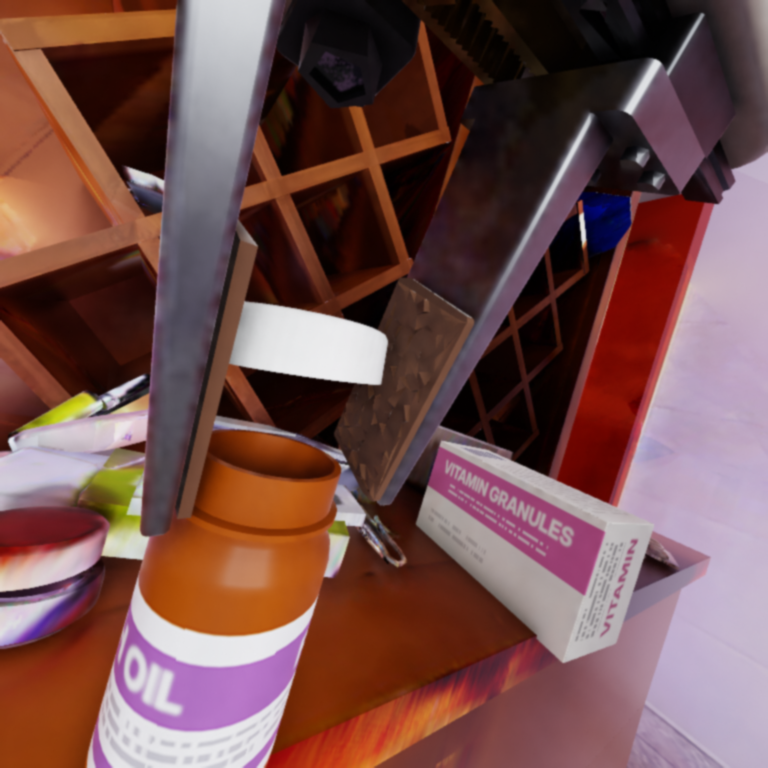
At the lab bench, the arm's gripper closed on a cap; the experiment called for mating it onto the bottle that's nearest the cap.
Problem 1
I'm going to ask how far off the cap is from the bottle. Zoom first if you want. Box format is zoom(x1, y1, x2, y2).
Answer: zoom(120, 210, 450, 540)
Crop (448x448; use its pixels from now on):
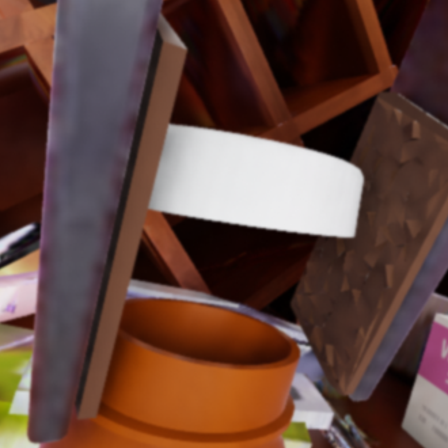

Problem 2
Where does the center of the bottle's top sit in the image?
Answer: (208, 328)

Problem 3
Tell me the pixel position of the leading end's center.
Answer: (241, 218)

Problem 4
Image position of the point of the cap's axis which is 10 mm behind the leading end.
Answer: (251, 156)

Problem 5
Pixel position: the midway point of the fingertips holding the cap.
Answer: (215, 351)

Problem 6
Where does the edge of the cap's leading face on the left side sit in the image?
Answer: (117, 199)

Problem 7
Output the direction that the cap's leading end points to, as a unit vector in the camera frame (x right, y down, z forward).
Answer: [-0.16, 0.99, 0.04]

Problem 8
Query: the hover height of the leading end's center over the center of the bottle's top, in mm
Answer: 18.7

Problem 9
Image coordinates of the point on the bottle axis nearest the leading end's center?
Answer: (240, 217)

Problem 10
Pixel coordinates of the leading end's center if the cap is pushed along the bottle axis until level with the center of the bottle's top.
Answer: (209, 328)

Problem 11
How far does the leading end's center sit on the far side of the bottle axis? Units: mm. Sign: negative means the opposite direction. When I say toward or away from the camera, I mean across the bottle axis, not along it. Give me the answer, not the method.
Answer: 0.3

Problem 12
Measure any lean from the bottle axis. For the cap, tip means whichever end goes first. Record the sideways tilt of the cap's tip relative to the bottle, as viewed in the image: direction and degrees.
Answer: Right, 7°

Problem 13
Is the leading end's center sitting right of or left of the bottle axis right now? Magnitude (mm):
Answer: 0.2 mm right
